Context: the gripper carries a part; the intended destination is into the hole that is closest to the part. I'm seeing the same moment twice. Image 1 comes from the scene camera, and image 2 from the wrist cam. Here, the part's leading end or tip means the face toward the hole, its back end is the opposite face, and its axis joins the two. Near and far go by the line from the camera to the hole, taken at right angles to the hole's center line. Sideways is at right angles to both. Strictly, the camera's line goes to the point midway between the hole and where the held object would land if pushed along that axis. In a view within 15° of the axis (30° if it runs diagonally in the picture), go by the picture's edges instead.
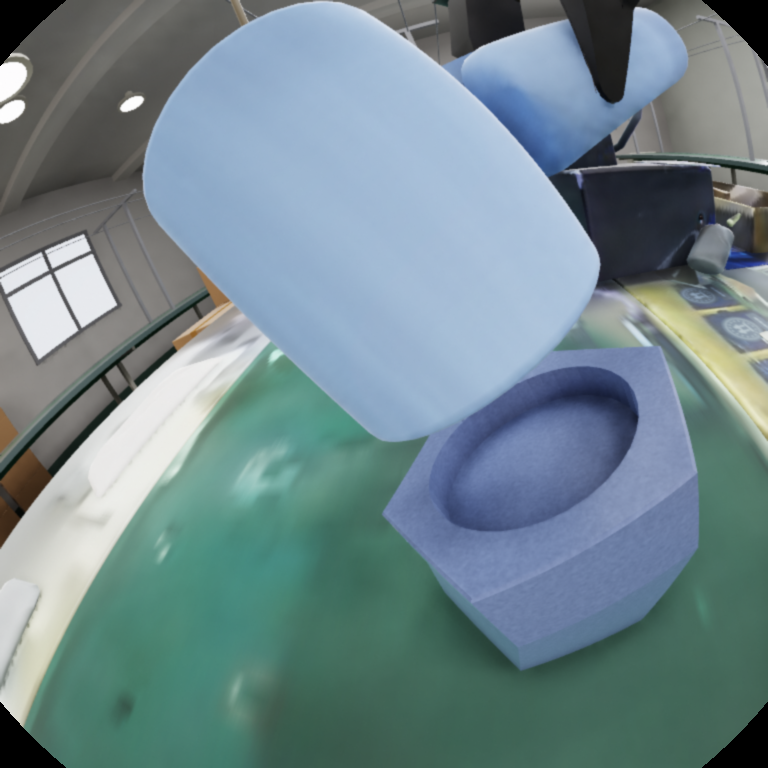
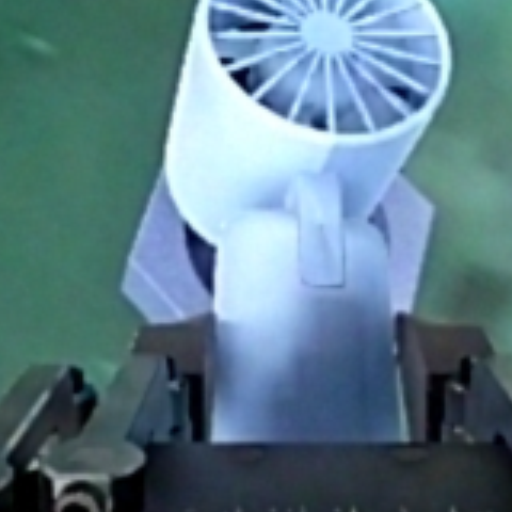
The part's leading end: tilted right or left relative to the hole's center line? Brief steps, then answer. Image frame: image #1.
Leading end at (477, 333)
50 mm back along its center line: (288, 139)
If it were straight, that would be at (320, 115)
The difference has a component of 39.4 px left
At about 5.48 px/mm, that's 39.4 / 5.48 = 7.2 mm
Its back end leans asin(7.2 / 50) = 8° that way, so its leading end points right
So: right

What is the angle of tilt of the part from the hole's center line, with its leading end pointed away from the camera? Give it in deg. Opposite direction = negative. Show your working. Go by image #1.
If it were straight, the part would be seen about 75° from end-on
It's seen about 73° from end-on
Its back end leans 75 - 73 = 2° closer to the camera, so its leading end points farther from the camera
So: 2

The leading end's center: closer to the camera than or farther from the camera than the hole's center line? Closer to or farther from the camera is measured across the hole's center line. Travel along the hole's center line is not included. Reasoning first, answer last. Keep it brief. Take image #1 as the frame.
Image #1: leading end at (477, 333), hole at (526, 435)
Image #2: leading end at (270, 173), hole at (288, 231)
Let g be the gap along the axis, d the offset away from image #1's camera, and s the offset to the right in image #1
s ≈ 1.5 mm
In image #1 it looks 19.9 mm out along the axis: 0.83 g + 0.56 d - 0.01 s = 19.9
In image #2 it looks -11.0 mm across the axis (right is positive): 0.99 d + 0.16 s = -11.0
Solving: g = 31.7 mm, d = -11.4 mm
So: closer
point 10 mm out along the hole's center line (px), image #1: (509, 403)
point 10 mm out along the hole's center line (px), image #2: (296, 218)
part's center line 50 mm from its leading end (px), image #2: (321, 48)
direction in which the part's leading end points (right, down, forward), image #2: [-0.23, 0.56, 0.80]
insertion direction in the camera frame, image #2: [-0.20, 0.44, 0.88]
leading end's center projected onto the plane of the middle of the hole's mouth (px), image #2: (247, 221)
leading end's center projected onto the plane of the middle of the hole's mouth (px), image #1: (545, 457)
